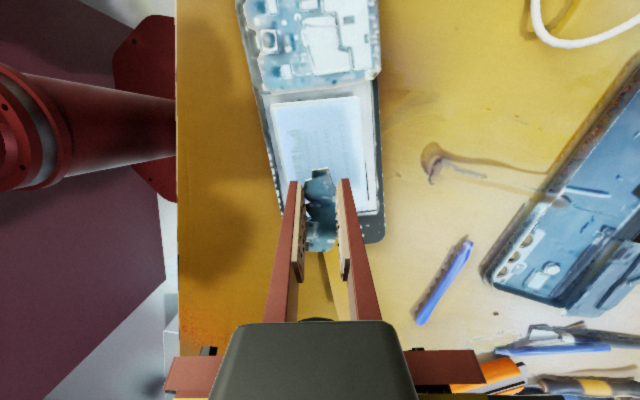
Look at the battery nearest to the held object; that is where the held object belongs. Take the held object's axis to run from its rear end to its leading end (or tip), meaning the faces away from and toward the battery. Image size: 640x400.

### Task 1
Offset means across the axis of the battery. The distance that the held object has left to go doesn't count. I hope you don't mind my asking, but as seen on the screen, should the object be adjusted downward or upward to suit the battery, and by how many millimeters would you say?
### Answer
Upward, 22.8 mm
